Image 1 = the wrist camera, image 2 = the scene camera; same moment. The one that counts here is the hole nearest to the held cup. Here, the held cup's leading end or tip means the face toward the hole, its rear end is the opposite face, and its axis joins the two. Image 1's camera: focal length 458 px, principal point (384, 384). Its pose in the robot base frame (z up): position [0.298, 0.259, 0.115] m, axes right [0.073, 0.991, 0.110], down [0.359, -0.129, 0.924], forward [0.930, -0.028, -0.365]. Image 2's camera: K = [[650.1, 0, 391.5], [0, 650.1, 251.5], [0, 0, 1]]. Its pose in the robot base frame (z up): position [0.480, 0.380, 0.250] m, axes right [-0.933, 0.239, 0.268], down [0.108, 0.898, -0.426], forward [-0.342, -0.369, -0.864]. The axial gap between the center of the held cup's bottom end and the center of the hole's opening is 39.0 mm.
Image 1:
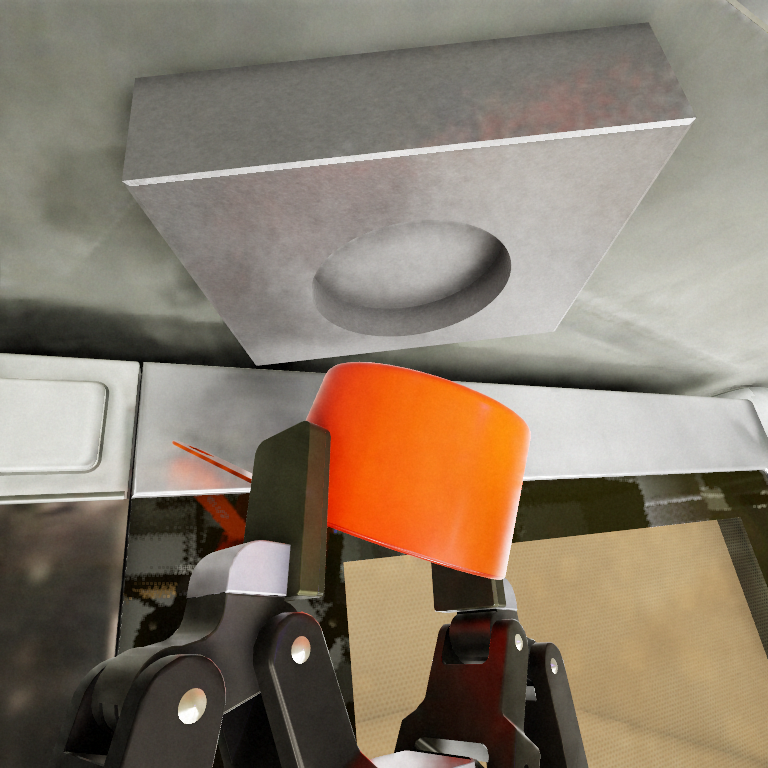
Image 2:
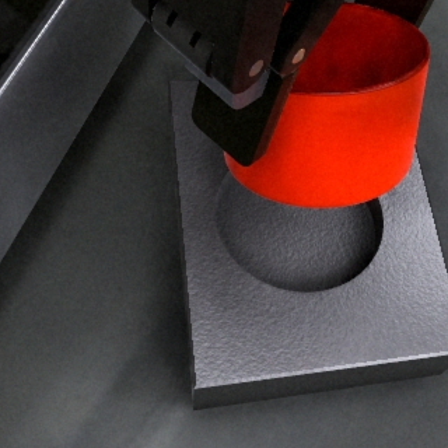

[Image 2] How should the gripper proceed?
Tilt the held cup's rear end 15° right and 21° towards the camera, pivoting on its leading end. Then slide it straight in.
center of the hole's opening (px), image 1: (411, 289)
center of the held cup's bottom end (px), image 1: (426, 402)
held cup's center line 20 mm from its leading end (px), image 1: (406, 467)
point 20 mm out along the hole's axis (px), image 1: (419, 344)
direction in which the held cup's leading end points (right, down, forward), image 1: [0.31, -0.92, 0.24]
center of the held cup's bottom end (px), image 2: (320, 155)
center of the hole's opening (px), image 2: (302, 213)
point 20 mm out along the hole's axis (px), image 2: (310, 186)
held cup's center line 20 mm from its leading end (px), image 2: (319, 100)
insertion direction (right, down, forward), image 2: [-0.27, 0.43, 0.86]
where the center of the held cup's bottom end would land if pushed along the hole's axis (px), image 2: (302, 212)
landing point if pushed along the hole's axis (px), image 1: (409, 289)
